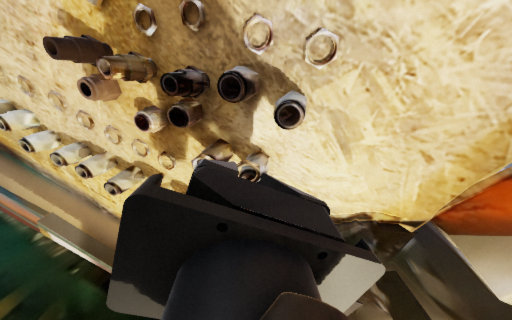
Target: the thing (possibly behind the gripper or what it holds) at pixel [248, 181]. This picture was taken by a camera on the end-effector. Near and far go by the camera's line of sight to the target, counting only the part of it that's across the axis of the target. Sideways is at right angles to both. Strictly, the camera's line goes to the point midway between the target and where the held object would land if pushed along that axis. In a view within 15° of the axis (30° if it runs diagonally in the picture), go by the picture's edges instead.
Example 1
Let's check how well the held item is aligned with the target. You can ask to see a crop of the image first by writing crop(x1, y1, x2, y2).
crop(200, 110, 300, 210)
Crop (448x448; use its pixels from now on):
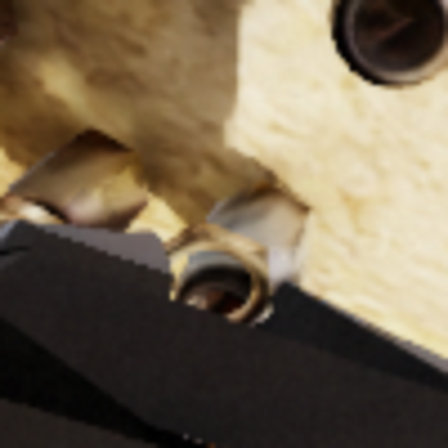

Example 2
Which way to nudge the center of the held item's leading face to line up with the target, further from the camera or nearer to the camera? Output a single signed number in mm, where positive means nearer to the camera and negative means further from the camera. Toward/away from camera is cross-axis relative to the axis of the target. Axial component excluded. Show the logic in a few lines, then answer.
Leading end at (208, 281), target at (217, 320)
Gap along the axis ≈ 3.8 mm
Pushed straight on, it lands at (214, 272)
Its miss has a component of 39.9 px nearer to the camera
Scale that way ≈ 3.74 px/mm
Offset = 39.9 / 3.74 = 10.7 mm
=> -10.7

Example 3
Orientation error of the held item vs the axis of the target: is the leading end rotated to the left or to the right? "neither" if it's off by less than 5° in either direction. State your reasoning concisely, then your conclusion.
Leading end at (208, 281)
10 mm back along its center line: (206, 308)
If it were straight, that would be at (193, 306)
The difference has a component of 12.8 px to the right
At about 5.07 px/mm, that's 12.8 / 5.07 = 2.5 mm
Its back end leans asin(2.5 / 10) = 14° that way, so its leading end points to the left
=> Left

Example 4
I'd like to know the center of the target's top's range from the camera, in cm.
17.7 cm

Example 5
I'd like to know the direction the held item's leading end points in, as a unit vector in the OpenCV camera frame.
[-0.01, -0.47, 0.88]
